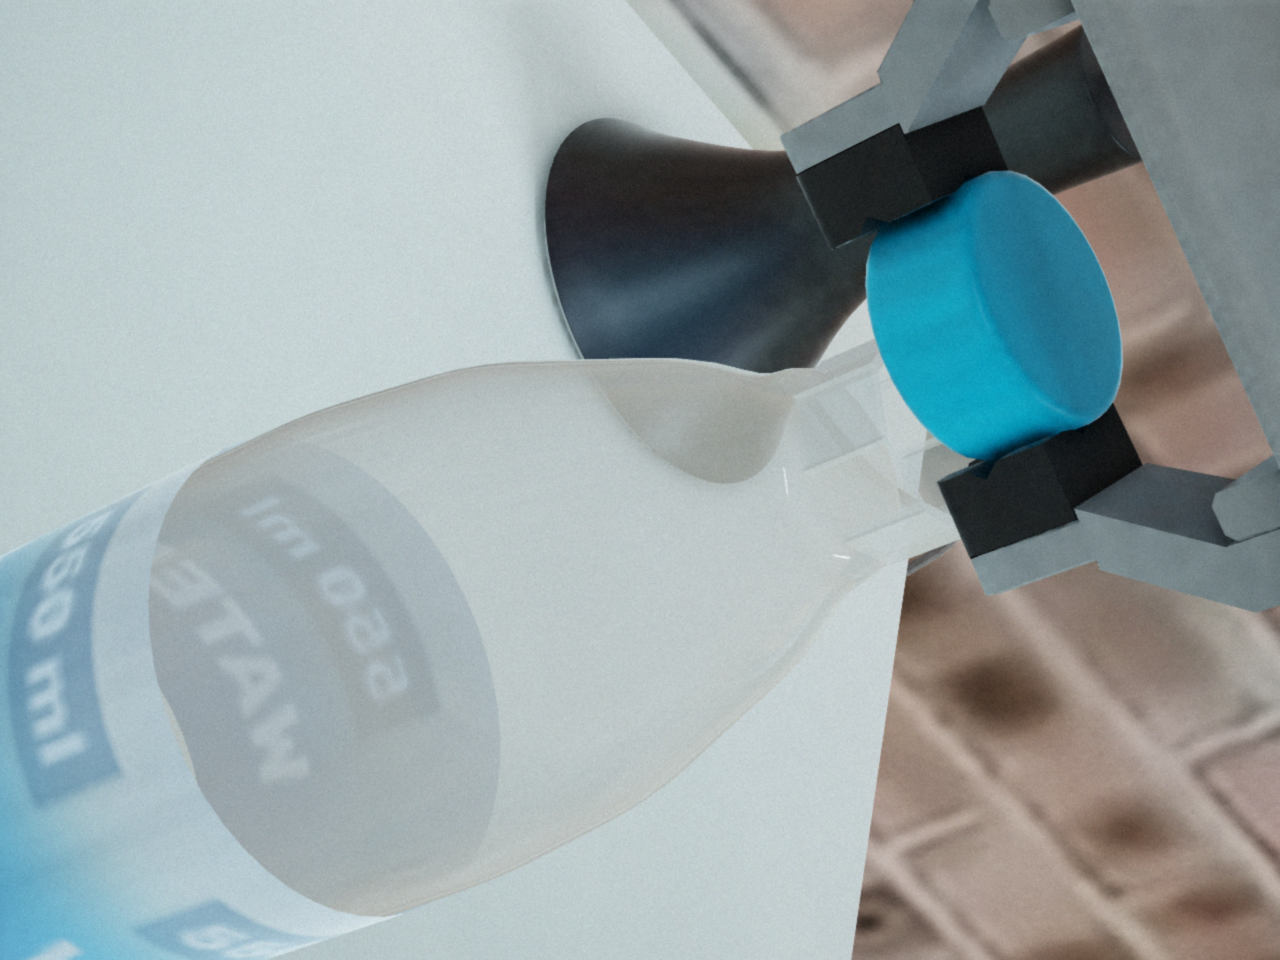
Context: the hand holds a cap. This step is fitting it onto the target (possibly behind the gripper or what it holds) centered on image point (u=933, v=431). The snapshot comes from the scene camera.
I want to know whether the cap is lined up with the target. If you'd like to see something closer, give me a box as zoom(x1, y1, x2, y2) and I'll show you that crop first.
zoom(620, 0, 1260, 640)
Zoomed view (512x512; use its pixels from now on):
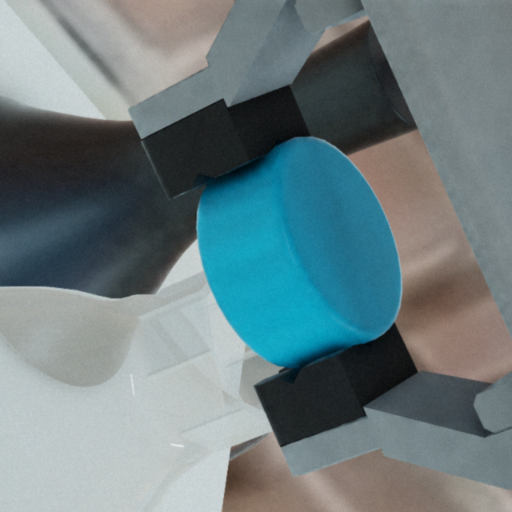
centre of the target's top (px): (250, 344)
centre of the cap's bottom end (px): (259, 270)
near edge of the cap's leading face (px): (207, 290)
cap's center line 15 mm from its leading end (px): (343, 234)
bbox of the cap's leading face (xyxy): [193, 172, 321, 370]
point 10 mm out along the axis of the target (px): (308, 321)
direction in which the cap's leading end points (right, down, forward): [-0.73, 0.31, 0.60]
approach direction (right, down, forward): [-0.78, 0.33, 0.54]
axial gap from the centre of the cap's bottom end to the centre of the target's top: 0.50 cm
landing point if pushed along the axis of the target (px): (231, 282)
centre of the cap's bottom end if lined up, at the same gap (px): (279, 333)
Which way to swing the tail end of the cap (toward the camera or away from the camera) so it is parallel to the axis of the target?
away
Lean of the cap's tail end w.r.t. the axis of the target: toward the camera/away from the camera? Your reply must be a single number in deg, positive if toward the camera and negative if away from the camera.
+5
